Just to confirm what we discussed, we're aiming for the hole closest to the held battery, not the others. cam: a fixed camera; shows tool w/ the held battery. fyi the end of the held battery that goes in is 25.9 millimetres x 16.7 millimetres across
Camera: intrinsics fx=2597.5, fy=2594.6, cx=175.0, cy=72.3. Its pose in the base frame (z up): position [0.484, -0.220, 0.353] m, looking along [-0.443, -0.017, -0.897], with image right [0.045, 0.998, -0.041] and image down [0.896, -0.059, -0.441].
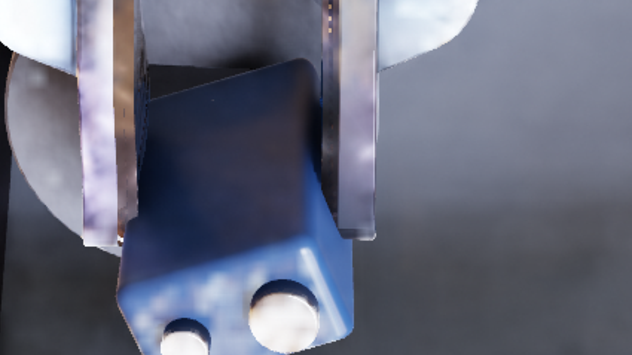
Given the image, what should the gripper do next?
Twist the held battery 20° clockwise, as seen from its rear end. Shift the held battery 7.5 mm to the left and 3.3 mm further from the camera. Then guide it straight in.
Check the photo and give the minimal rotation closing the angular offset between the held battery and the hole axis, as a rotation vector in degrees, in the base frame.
[0, 1, -1]
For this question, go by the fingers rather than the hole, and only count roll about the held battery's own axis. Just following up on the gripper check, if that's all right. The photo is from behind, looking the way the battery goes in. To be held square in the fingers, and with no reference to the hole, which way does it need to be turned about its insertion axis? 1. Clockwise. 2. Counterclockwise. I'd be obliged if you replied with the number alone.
1
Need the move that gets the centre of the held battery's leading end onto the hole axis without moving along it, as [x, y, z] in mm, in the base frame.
[0.7, -7.9, -2.2]
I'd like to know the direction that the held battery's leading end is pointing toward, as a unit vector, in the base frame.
[-0.83, 0.06, -0.56]
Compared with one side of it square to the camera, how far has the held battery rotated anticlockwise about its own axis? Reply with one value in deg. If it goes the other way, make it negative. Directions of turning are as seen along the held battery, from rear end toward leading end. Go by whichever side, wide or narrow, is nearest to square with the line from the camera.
+21
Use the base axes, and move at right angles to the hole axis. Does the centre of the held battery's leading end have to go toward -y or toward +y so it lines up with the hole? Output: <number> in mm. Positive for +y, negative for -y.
-7.9
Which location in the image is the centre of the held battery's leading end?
(245, 121)
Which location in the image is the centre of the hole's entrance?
(190, 119)
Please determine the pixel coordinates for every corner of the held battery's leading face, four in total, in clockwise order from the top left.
(140, 97), (312, 47), (350, 146), (180, 193)
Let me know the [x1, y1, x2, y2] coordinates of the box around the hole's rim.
[93, 62, 288, 176]
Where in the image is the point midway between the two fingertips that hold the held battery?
(232, 214)
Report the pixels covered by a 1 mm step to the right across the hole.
7.2
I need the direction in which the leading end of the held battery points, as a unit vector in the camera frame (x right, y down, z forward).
[0.05, -0.50, 0.86]
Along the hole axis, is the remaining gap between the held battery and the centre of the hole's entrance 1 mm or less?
no
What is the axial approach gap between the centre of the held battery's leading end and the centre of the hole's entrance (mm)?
4.5
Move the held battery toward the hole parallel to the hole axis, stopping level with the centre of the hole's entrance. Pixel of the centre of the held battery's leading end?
(246, 104)
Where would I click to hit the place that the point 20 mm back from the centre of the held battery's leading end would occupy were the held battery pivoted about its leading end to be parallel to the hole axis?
(239, 202)
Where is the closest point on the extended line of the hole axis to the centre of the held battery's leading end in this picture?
(188, 137)
